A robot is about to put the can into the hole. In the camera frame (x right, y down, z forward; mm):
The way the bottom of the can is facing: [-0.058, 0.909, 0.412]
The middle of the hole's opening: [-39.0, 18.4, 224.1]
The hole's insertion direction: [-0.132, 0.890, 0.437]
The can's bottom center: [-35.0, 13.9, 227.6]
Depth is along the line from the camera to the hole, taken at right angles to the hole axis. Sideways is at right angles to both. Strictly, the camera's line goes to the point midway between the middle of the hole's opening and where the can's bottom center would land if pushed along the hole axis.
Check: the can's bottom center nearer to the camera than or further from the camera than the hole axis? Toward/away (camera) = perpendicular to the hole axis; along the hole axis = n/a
Further
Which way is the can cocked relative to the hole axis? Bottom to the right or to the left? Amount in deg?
Right, 4.0°
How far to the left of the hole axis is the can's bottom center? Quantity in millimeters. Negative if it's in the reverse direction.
-4
